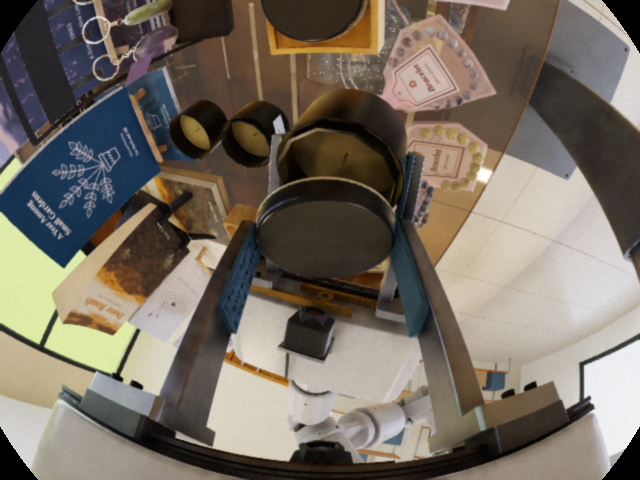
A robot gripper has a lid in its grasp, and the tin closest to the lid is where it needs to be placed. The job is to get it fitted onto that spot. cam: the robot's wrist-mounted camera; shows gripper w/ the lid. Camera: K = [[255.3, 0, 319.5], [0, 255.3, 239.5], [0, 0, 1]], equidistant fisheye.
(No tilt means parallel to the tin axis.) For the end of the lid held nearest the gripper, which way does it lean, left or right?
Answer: right
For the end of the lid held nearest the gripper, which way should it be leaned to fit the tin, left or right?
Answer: left
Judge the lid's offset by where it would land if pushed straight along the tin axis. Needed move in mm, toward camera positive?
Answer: 16.9 mm
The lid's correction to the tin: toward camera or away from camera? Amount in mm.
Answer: Toward camera, 16.9 mm.
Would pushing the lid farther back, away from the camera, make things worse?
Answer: Yes
